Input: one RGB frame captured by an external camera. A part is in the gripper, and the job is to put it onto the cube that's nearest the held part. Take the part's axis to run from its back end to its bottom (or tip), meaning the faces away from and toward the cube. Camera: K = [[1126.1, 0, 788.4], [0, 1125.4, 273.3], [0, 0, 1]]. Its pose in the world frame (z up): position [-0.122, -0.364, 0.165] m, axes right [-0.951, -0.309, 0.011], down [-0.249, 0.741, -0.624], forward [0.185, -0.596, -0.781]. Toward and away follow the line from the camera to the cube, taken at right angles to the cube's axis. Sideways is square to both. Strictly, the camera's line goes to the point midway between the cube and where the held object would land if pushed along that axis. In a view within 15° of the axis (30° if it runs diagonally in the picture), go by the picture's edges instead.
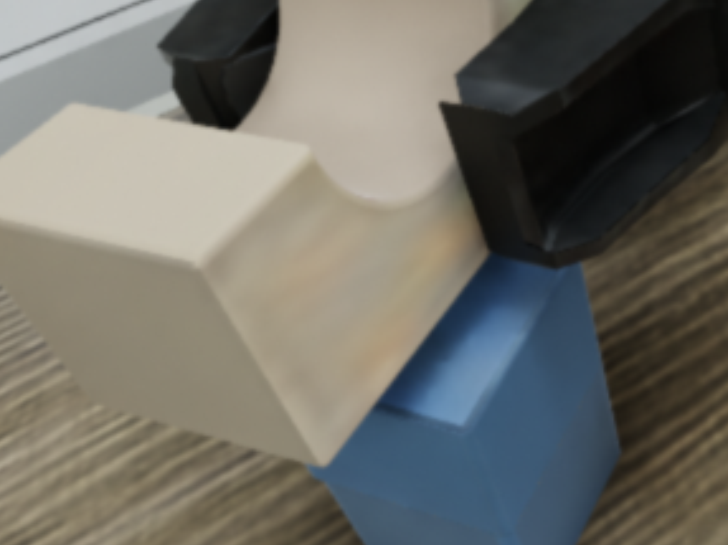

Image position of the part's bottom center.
(377, 242)
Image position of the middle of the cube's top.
(416, 302)
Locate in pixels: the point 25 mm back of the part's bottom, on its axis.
(298, 65)
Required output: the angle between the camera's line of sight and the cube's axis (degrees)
40.5°
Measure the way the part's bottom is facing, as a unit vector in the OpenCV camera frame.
[0.08, 0.72, 0.69]
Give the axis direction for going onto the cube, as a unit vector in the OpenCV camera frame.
[-0.01, 0.62, 0.78]
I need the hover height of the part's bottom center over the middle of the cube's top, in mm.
6 mm
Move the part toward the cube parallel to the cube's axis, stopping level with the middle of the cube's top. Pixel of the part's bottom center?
(390, 274)
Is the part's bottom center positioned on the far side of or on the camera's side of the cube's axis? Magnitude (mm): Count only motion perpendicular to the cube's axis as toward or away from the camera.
Far side, 6 mm
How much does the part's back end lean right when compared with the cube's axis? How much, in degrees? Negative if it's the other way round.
-0.9
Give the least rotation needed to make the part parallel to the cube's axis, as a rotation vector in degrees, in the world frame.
[-5, -7, 0]
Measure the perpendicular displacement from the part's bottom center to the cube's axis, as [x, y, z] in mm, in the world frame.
[-5.2, 2.8, 0.0]
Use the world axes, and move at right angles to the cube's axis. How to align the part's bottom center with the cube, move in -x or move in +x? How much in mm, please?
-x, 5 mm
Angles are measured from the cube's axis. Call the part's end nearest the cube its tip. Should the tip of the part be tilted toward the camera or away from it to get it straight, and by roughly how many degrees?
Away from the camera, 8.8°
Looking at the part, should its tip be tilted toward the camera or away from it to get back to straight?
away
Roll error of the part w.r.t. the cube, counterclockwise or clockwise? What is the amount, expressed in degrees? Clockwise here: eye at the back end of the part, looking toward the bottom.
Clockwise, 1.2°
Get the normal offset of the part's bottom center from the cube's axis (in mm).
6 mm
